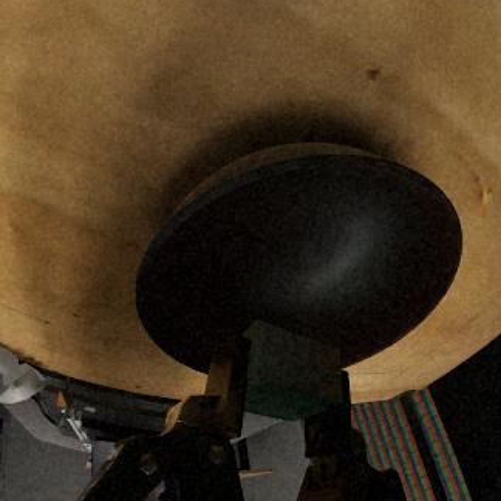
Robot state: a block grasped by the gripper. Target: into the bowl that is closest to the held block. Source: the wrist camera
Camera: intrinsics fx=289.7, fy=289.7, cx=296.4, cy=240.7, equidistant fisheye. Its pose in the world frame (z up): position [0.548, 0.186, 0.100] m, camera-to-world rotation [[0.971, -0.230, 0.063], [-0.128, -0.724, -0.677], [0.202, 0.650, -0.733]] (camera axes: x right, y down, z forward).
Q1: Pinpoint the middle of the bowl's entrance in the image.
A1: (312, 317)
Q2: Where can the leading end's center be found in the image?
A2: (278, 350)
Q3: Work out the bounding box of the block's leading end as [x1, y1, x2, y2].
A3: [222, 316, 341, 374]
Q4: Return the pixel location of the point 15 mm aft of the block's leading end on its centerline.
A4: (276, 382)
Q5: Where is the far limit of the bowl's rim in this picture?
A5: (320, 374)
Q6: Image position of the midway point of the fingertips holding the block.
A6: (282, 358)
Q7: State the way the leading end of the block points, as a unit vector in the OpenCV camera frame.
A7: [0.04, -0.65, 0.76]
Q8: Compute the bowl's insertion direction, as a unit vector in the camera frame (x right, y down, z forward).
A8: [-0.20, -0.65, 0.73]
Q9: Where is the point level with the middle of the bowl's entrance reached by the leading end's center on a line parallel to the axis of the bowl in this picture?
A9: (272, 317)
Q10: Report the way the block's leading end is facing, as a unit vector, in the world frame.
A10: [0.23, -0.04, -0.97]
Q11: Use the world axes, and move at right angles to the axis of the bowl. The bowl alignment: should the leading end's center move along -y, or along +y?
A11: -y
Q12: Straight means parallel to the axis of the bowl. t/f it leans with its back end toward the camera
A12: true
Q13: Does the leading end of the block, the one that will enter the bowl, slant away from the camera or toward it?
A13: away
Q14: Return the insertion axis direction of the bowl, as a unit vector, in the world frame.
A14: [0.00, 0.00, -1.00]
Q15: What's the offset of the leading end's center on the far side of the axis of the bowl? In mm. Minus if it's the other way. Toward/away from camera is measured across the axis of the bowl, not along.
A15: -8.4
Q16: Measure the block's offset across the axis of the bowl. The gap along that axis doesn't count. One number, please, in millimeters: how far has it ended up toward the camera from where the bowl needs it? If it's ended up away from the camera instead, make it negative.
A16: +8.4 mm
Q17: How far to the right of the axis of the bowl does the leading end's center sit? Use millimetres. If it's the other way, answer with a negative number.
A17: -19.0
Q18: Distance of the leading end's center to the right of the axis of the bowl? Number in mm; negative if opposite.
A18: -19.0
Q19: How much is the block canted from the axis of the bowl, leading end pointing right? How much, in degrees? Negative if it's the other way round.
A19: 13.6
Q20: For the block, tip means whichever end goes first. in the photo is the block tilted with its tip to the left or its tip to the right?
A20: right
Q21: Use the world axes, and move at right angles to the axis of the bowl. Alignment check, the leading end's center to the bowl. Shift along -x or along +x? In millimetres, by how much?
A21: +x, 18.9 mm
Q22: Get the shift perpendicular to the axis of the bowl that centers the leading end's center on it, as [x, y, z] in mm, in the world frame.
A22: [18.9, -8.7, 0.0]
